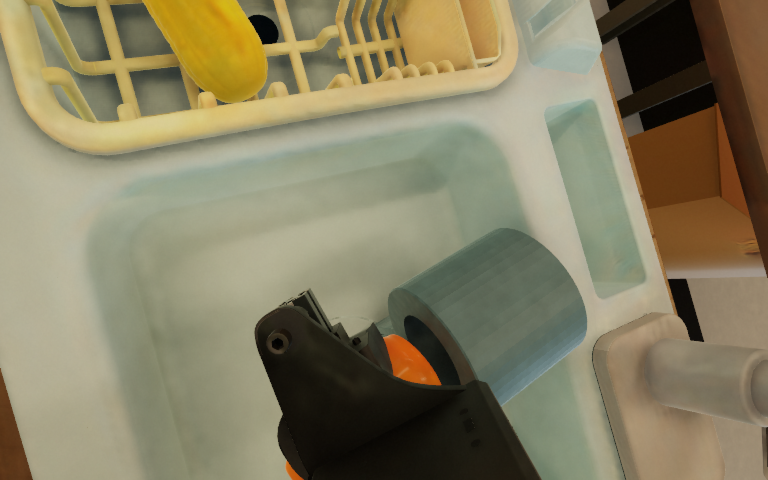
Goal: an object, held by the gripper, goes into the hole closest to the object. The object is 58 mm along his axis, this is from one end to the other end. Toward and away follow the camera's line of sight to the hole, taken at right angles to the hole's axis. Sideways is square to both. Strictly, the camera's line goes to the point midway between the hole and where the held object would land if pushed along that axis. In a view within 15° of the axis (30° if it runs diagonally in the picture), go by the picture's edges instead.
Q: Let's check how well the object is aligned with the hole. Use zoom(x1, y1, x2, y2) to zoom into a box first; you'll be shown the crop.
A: zoom(200, 190, 490, 480)
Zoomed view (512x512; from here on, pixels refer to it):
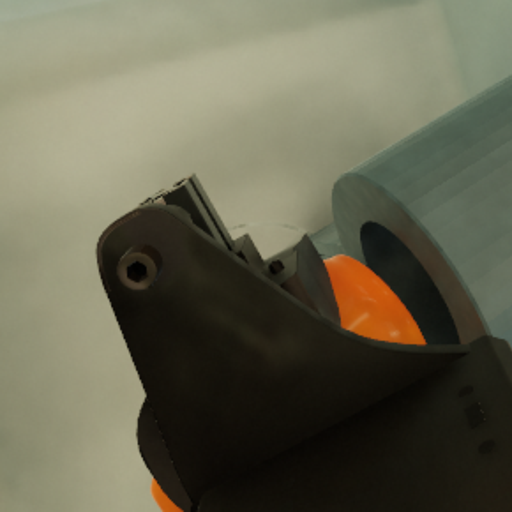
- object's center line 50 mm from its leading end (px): (195, 475)
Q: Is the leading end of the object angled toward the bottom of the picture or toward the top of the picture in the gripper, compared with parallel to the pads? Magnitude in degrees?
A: up, 4°
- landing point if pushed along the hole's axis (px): (404, 293)
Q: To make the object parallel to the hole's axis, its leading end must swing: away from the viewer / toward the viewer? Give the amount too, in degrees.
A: toward, 2°
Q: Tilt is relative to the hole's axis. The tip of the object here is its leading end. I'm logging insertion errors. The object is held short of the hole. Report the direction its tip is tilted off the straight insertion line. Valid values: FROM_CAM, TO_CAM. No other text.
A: FROM_CAM
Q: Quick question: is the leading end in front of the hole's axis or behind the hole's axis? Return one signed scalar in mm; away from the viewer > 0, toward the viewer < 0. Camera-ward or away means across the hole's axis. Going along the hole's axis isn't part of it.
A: 1.9
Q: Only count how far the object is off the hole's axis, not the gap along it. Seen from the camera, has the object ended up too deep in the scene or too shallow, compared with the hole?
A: Too deep
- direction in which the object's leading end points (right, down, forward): [0.74, -0.52, 0.42]
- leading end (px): (382, 308)
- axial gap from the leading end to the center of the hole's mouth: 6.0 mm
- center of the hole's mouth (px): (407, 292)
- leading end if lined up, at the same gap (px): (385, 307)
